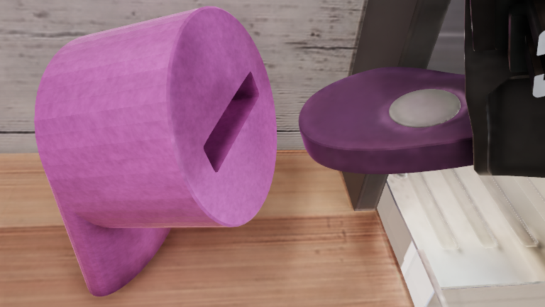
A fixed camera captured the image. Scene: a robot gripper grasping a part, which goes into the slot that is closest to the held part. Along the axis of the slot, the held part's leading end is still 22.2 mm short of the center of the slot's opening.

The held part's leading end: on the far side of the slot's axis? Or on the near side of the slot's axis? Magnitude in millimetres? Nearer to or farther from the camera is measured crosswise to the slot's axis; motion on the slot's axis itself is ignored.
2.6 mm to the far side

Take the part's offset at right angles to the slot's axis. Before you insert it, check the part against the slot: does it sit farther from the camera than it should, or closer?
Farther

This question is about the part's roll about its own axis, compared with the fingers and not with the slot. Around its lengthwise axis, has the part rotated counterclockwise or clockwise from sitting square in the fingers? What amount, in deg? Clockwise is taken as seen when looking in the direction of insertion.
0 deg

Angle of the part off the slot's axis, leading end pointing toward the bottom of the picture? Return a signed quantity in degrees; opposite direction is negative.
-1

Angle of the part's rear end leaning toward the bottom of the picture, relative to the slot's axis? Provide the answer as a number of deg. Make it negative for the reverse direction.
1

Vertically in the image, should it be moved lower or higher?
Higher

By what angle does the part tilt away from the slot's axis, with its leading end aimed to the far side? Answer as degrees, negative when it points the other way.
1
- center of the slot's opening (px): (234, 117)
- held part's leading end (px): (303, 121)
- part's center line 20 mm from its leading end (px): (367, 116)
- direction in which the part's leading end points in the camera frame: [-0.91, 0.05, 0.42]
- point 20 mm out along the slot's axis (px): (292, 110)
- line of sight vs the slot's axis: 62 deg
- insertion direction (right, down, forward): [-0.91, 0.07, 0.40]
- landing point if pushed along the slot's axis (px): (239, 128)
